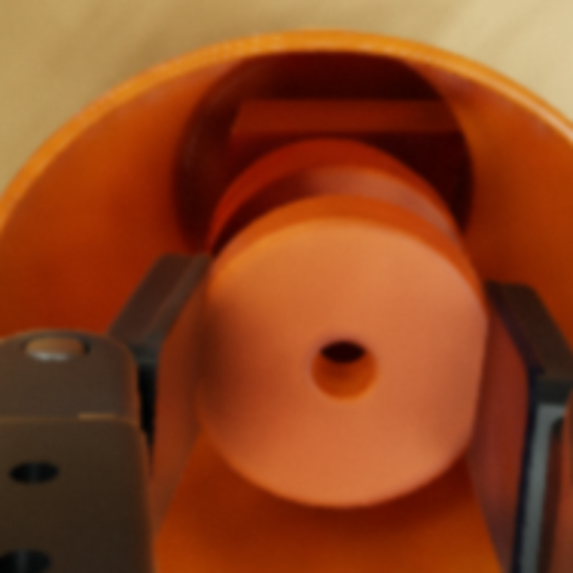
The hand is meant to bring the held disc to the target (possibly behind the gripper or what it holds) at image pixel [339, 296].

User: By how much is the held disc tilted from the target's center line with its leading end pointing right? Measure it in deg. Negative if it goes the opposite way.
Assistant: 1

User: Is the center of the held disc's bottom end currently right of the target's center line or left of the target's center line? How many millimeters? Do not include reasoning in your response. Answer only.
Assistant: right, 0.3 mm
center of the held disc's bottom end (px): (343, 336)
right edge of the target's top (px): (474, 288)
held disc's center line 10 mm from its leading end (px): (343, 370)
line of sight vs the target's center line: 22°
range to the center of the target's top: 14.5 cm
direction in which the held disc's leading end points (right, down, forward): [-0.09, -0.30, 0.95]
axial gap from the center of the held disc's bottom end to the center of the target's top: 12.7 mm
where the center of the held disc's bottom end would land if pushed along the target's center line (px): (341, 297)
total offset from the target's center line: 0.3 mm
